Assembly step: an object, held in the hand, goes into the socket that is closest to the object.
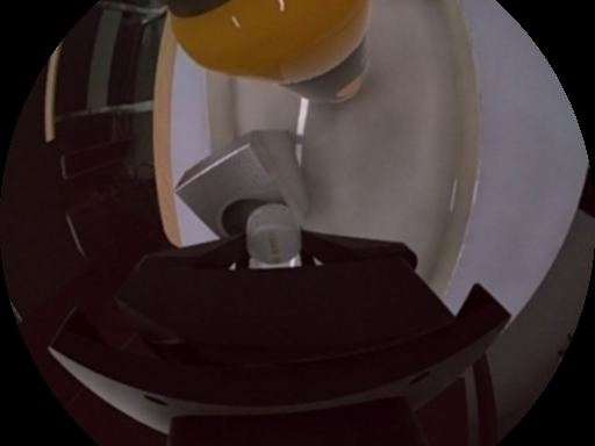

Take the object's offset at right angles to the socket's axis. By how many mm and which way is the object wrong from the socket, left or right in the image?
14 mm right

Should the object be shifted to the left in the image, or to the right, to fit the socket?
It should be shifted to the left.

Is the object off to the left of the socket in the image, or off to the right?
It's off to the right.

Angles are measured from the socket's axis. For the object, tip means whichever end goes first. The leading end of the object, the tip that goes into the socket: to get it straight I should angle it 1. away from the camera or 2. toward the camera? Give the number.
2
